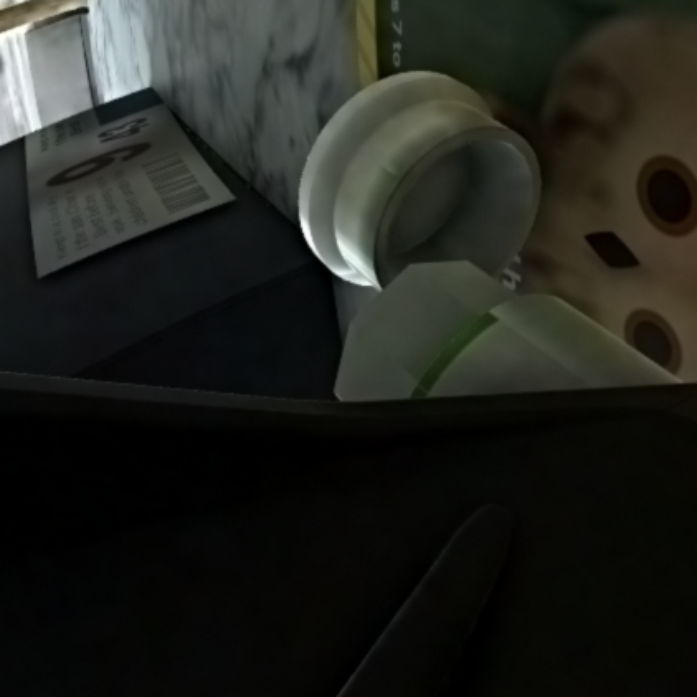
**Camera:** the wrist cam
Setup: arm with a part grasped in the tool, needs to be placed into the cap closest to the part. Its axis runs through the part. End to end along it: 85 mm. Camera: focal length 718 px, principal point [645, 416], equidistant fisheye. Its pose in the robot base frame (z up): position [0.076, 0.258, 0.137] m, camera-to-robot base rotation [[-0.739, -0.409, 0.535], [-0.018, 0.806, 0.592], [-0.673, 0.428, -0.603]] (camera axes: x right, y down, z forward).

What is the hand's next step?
Tilt the part's tail end 2 deg down in the image, pivoting on its leading end. Shift the part 0.0159 m up in the image and 0.0056 m away from the camera. Then push it straight in.
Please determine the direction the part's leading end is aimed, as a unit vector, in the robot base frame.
[0.97, -0.24, 0.08]
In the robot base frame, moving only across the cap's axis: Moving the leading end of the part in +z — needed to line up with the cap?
No
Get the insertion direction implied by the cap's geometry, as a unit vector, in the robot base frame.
[0.97, -0.24, 0.03]
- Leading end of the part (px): [413, 343]
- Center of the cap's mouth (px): [463, 224]
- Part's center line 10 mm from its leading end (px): [467, 387]
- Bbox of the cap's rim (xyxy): [386, 139, 532, 304]
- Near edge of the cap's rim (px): [415, 176]
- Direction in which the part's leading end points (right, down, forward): [-0.77, -0.55, 0.33]
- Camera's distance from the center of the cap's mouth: 10.0 cm
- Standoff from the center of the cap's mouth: 0.0112 m
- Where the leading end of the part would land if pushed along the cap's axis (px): [366, 299]
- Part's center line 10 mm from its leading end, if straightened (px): [463, 389]
